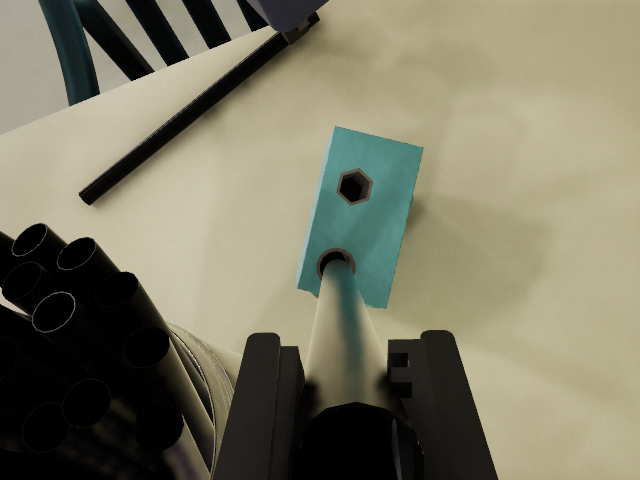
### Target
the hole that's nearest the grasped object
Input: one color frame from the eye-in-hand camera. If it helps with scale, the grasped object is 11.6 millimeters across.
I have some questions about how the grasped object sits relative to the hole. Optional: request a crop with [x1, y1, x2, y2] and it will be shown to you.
[280, 220, 380, 320]
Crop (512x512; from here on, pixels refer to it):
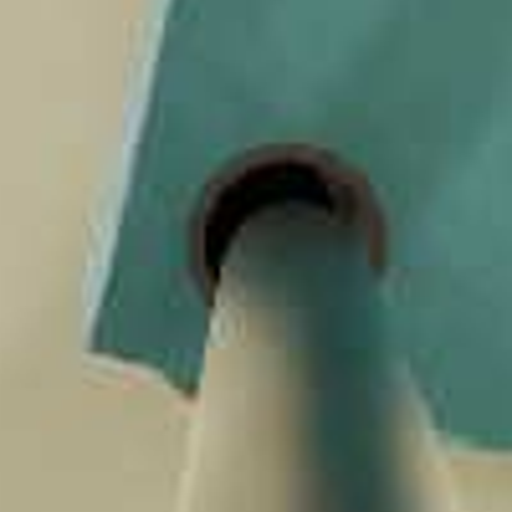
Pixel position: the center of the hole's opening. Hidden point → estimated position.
[287, 243]
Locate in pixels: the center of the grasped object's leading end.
[294, 272]
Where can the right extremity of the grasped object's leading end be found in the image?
[367, 273]
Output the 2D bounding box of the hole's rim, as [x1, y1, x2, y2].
[204, 159, 369, 327]
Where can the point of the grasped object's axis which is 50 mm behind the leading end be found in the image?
[301, 337]
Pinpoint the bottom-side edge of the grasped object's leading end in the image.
[294, 345]
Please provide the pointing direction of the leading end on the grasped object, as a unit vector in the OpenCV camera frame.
[0.02, -0.03, 1.00]
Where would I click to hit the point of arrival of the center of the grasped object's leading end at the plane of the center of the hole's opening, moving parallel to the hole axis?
[291, 270]
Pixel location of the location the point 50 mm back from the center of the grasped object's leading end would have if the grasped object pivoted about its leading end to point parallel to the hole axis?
[360, 325]
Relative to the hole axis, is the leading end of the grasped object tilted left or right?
Right
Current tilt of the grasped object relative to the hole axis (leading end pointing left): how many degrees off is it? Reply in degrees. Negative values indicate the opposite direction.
-4.4
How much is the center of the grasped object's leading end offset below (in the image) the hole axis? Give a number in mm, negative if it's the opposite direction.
2.1
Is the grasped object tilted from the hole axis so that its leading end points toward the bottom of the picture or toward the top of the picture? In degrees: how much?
Up, 0.9°
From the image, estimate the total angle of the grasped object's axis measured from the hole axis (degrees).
4.5°
